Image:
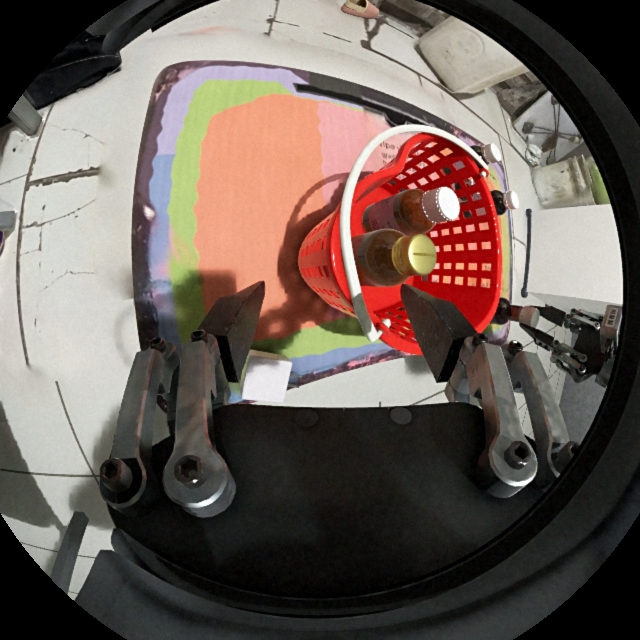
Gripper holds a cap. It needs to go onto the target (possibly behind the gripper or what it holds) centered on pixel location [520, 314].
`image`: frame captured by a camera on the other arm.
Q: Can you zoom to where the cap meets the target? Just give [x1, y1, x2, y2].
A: [460, 270, 560, 370]
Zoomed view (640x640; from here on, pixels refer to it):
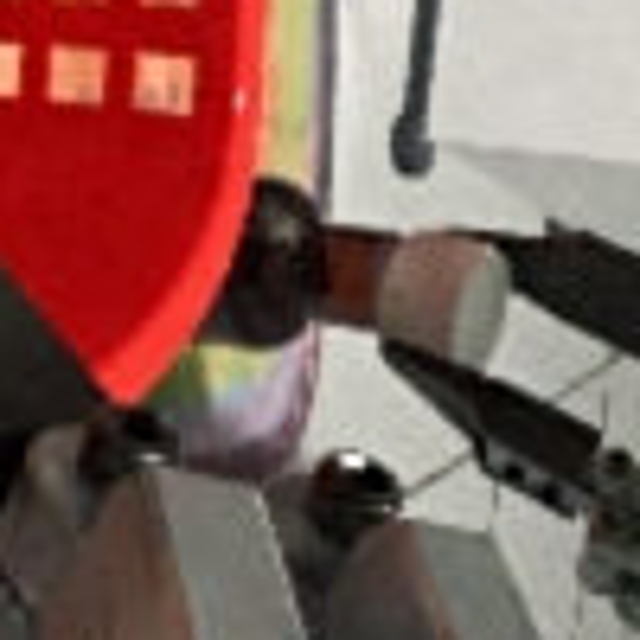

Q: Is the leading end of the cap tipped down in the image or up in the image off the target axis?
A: up

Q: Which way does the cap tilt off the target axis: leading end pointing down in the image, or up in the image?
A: up

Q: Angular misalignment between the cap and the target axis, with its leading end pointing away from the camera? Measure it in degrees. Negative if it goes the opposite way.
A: 4

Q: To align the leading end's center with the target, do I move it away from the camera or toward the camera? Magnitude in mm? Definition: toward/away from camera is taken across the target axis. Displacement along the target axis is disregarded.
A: Unclear from this view: probably between 11 mm toward and 7 mm away. A closer look or another angle would help.
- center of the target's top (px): [389, 282]
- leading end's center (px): [408, 293]
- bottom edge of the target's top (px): [382, 336]
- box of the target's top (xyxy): [369, 229, 408, 336]
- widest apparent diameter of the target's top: 107 px
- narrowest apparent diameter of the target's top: 38 px
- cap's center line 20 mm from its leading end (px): [478, 318]
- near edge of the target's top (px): [370, 279]
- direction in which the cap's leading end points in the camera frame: [-0.30, -0.28, 0.91]
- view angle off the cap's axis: 65°
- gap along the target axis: 6 mm
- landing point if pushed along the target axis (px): [387, 289]
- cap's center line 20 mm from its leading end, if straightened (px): [482, 305]
